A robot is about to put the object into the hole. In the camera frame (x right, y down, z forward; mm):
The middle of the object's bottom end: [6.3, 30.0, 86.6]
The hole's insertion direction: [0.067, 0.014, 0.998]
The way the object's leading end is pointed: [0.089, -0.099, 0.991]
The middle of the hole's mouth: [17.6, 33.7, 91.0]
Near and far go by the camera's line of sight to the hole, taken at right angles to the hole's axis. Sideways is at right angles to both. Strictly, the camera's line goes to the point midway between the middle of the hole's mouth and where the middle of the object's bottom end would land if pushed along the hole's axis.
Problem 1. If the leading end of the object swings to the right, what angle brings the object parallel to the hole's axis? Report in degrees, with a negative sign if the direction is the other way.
-2
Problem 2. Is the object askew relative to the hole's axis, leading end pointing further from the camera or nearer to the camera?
Nearer
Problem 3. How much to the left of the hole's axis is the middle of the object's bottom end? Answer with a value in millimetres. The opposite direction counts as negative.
10
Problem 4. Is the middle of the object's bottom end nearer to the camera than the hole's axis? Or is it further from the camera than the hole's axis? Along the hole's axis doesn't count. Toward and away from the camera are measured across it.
Nearer
